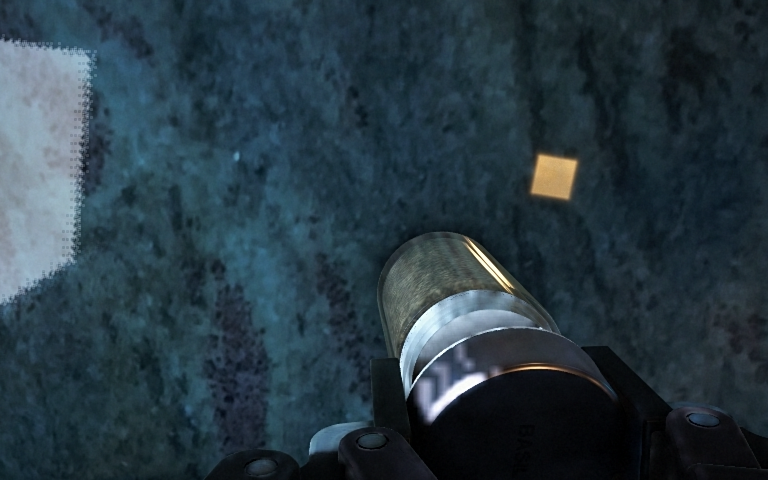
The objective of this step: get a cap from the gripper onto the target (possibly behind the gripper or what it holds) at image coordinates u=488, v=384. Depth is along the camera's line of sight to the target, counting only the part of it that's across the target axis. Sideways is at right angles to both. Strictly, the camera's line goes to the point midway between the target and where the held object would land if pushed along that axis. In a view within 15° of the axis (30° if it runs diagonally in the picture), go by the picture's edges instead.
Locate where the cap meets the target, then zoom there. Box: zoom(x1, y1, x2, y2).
zoom(310, 130, 660, 480)
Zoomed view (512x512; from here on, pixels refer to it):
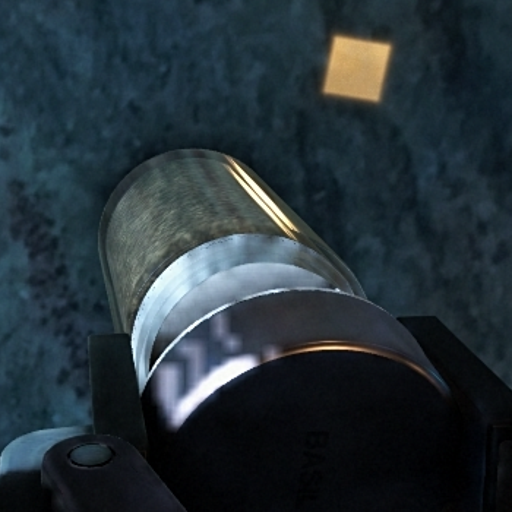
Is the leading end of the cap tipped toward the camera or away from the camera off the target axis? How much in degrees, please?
13° toward
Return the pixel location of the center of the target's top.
(261, 372)
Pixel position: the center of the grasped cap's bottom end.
(282, 414)
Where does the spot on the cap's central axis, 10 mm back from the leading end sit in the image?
(300, 460)
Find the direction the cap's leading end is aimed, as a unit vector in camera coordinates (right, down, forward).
[-0.10, -0.41, 0.90]
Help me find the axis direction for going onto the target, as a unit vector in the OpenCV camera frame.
[-0.06, -0.20, 0.98]
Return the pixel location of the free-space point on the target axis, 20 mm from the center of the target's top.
(290, 429)
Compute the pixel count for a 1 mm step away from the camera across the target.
5.7
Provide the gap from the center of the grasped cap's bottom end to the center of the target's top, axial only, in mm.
14.3
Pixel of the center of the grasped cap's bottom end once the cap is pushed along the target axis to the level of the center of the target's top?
(262, 375)
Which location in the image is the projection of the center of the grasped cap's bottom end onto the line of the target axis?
(281, 411)
